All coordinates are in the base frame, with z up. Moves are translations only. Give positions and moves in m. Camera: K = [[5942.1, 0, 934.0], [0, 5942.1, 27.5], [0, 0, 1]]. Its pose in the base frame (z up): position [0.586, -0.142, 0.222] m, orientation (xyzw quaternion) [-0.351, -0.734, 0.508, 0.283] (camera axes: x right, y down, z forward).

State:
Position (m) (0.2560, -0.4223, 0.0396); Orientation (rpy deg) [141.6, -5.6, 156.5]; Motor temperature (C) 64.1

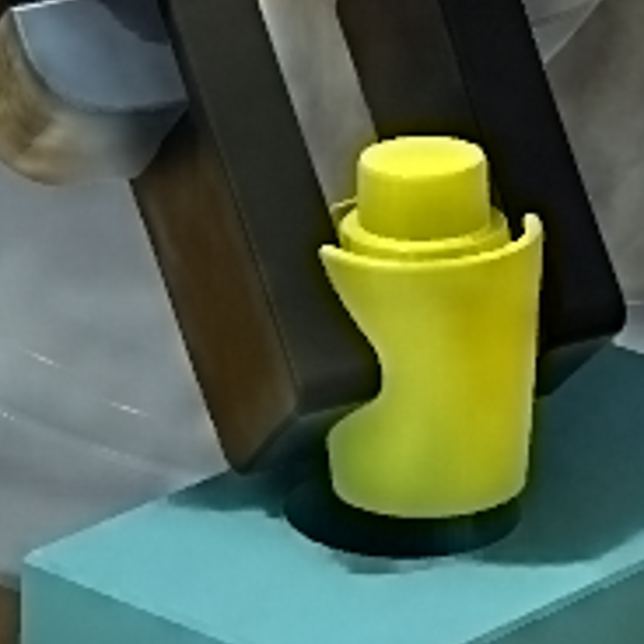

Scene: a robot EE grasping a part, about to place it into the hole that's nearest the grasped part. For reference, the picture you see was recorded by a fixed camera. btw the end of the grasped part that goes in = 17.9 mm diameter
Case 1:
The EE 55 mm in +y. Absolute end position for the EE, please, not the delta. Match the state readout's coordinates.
(0.2560, -0.3673, 0.0396)
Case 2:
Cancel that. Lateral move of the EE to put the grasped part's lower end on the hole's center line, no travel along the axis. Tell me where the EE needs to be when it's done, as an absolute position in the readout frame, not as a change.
(0.2567, -0.4244, 0.0396)
